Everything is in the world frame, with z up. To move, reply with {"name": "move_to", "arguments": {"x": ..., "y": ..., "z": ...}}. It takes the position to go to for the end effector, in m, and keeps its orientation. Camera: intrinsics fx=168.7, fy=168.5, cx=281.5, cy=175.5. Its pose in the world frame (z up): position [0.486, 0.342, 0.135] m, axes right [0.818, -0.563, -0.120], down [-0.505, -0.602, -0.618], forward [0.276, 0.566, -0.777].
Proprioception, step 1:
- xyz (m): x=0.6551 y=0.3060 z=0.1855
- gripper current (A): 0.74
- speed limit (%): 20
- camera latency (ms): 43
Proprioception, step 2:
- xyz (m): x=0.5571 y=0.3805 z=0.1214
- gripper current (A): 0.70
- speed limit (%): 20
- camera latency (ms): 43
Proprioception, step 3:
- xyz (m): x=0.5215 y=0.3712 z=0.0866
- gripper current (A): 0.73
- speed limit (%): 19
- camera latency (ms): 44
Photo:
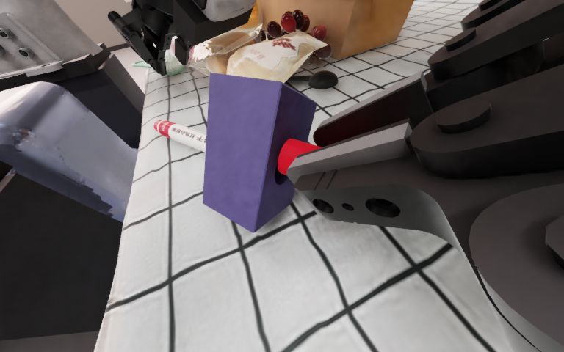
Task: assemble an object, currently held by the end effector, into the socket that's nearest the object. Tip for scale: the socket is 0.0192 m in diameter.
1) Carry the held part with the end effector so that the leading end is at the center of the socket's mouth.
{"name": "move_to", "arguments": {"x": 0.5206, "y": 0.3722, "z": 0.0795}}

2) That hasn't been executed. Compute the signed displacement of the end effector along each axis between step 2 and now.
x=-0.0356 y=-0.0093 z=-0.0348

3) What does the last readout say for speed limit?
19%
